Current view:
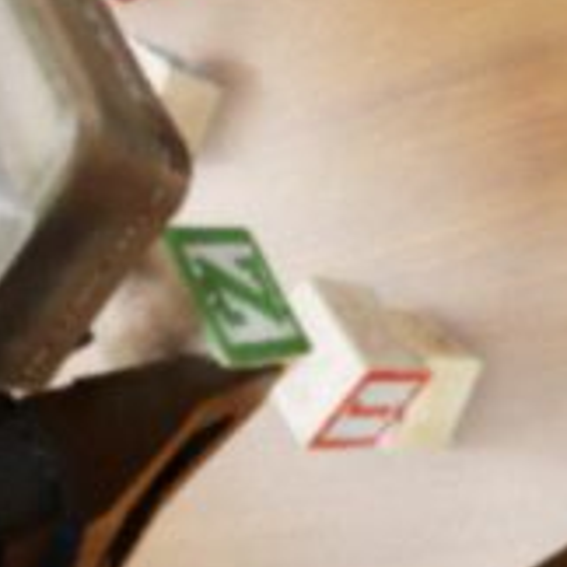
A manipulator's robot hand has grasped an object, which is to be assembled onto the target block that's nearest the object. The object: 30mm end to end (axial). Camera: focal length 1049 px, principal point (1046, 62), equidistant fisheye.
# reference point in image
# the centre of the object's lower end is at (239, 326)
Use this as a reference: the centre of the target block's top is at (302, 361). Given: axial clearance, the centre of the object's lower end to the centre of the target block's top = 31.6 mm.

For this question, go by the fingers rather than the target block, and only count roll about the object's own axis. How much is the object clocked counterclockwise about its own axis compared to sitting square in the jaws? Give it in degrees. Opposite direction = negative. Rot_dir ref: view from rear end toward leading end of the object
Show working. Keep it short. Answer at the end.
Across its leading end, its midline runs from (209, 265) to (273, 388)
Square in the fingers, that would run from (203, 272) to (279, 381)
So it's rolled about 9° clockwise
=> -9
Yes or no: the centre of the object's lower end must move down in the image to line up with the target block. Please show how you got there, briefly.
Leading end at (239, 326), target block at (302, 361)
Gap along the axis ≈ 31.6 mm
Pushed straight on, it lands at (327, 335)
Its miss has a component of 28.2 px up in the image
Scale that way ≈ 4.21 px/mm
Offset = 28.2 / 4.21 = 6.7 mm
=> yes
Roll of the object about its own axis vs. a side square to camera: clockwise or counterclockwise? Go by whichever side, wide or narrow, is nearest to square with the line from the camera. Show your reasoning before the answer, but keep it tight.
Across its leading end, its midline runs from (209, 265) to (273, 388)
Square to the camera, that would run from (230, 254) to (251, 397)
So it's rolled about 27° counterclockwise
=> counterclockwise
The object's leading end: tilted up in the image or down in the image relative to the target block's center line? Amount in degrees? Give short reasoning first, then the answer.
Leading end at (239, 326)
30 mm back along its center line: (150, 335)
If it were straight, that would be at (140, 313)
The difference has a component of 20.8 px down in the image
At about 5.34 px/mm, that's 20.8 / 5.34 = 3.9 mm
Its rear end leans asin(3.9 / 30) = 7° that way, so its leading end points up in the image
=> 7° up
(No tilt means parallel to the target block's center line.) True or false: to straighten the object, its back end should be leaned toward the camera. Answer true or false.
false
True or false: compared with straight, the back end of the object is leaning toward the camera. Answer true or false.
true
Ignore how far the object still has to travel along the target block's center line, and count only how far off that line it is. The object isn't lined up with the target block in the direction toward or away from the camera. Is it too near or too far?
Too near
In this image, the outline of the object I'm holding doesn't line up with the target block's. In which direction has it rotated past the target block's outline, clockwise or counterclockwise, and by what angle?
Clockwise, 9°.
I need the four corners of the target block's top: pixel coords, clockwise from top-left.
(305, 272), (369, 372), (303, 451), (243, 351)
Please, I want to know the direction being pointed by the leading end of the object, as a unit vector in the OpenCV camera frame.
[-0.09, 0.15, 0.98]
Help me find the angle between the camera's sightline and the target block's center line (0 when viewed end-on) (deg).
41
